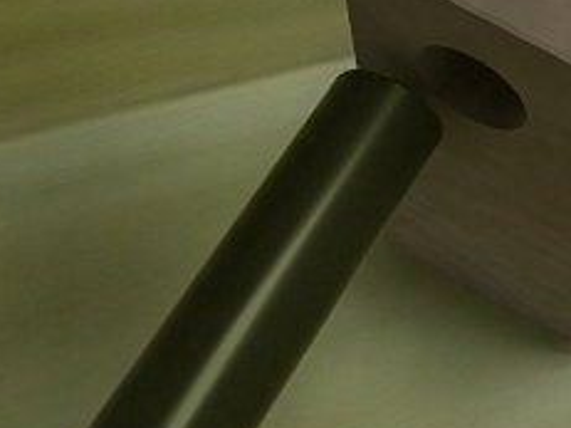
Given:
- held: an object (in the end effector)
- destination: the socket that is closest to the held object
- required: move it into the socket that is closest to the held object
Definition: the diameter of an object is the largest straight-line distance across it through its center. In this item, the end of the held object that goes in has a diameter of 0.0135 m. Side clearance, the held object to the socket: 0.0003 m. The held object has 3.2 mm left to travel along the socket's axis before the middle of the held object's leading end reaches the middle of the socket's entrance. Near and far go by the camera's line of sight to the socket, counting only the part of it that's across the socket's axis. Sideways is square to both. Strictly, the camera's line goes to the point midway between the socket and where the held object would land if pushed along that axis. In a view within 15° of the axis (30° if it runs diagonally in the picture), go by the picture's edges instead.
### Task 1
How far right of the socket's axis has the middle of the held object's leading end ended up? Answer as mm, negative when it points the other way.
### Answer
-6.0

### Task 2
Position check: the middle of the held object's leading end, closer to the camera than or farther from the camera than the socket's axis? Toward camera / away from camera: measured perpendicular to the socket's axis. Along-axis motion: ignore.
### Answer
Farther

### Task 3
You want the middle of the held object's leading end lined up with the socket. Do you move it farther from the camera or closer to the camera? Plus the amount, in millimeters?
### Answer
8.6 mm closer

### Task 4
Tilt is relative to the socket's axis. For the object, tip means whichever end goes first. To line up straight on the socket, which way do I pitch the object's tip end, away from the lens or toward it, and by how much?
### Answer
Toward the lens, 5°

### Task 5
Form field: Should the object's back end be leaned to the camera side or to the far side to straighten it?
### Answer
The back end should be leaned 5° to the far side.

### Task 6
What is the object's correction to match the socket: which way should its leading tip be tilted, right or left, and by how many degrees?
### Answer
Right, 3 degrees

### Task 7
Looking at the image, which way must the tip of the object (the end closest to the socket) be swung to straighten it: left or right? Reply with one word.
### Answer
right

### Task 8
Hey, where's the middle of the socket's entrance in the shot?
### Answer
[470, 89]

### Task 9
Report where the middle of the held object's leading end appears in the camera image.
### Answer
[392, 105]

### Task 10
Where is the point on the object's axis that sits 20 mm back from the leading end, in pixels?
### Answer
[298, 248]

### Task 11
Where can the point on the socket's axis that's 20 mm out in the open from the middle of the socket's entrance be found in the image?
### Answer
[368, 235]

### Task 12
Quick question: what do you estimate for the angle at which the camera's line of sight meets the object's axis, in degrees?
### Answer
63

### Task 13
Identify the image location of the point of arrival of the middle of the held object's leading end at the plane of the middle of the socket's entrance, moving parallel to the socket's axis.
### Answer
[408, 84]

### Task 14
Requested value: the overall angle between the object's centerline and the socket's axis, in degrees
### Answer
6
